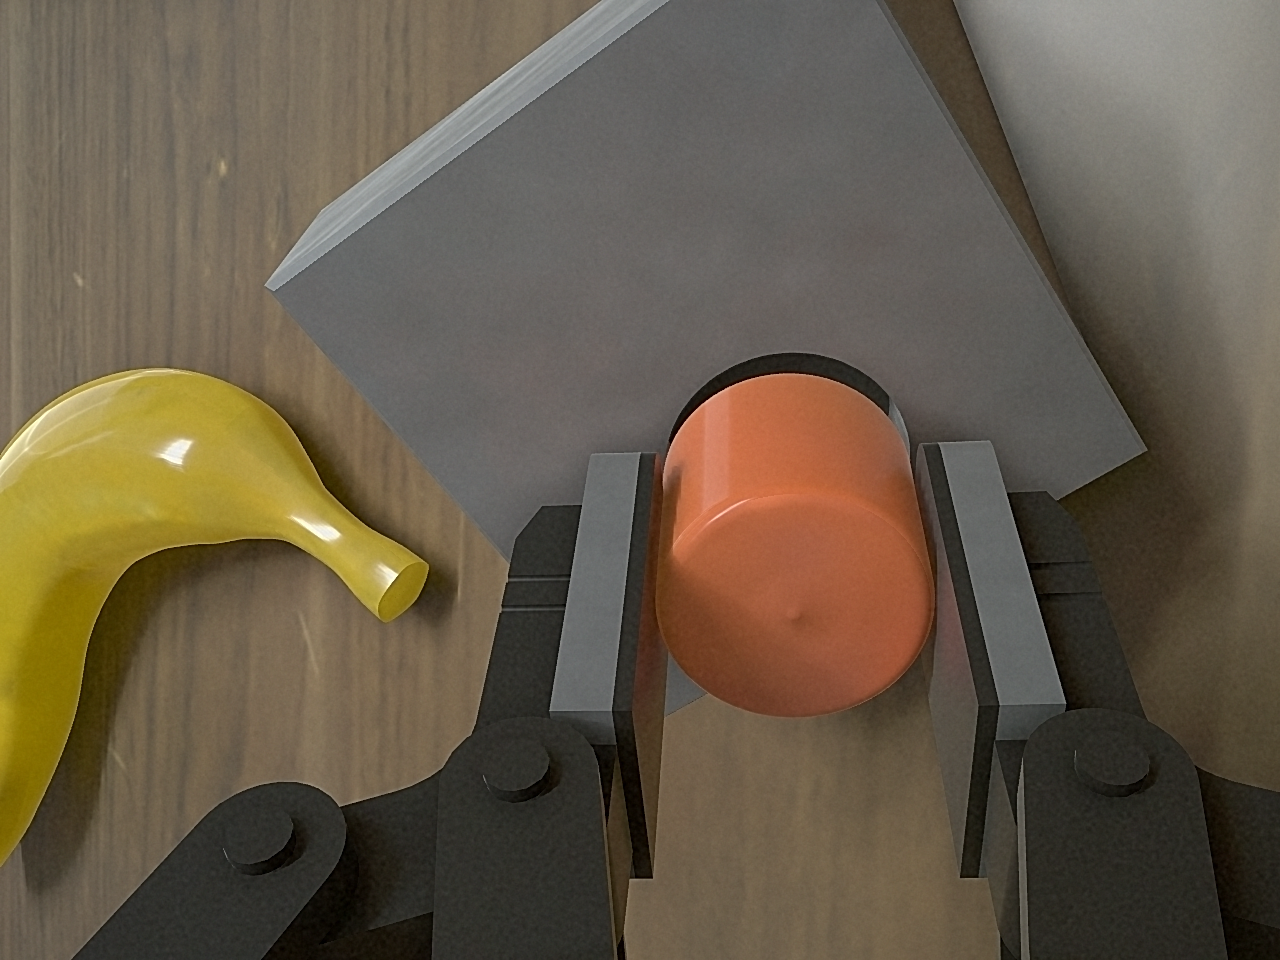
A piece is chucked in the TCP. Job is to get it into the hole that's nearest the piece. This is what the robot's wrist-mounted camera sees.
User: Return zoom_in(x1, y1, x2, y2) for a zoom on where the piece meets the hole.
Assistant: zoom_in(530, 260, 980, 710)
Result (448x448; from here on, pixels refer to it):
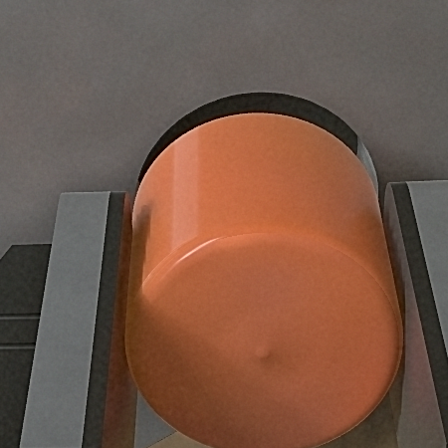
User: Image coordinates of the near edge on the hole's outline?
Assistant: (235, 94)
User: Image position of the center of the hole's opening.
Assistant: (256, 205)
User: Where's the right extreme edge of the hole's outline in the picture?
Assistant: (377, 181)
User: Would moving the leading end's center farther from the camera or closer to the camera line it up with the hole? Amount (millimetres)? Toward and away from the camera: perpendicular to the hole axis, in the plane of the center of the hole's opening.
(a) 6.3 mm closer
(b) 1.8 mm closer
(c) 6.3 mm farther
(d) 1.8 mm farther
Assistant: d
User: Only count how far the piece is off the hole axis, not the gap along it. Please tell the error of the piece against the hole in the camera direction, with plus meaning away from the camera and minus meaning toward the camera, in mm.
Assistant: -1.8 mm
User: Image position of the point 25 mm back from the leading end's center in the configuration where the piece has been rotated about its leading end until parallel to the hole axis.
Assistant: (278, 351)
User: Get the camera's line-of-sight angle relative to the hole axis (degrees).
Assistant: 28°
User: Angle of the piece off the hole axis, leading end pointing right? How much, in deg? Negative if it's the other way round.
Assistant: 3
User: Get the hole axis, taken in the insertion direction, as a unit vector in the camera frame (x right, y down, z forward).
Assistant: [0.01, -0.47, 0.88]
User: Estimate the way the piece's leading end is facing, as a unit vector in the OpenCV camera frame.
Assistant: [0.07, -0.48, 0.88]
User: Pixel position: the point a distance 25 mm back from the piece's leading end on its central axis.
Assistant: (263, 353)
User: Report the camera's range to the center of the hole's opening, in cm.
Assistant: 15.4 cm
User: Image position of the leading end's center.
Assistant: (255, 224)
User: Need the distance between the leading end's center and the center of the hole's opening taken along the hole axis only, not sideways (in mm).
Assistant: 7.9 mm
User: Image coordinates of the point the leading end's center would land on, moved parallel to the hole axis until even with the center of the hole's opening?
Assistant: (248, 192)
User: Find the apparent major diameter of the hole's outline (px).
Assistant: 244 px
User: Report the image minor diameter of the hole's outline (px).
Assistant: 213 px
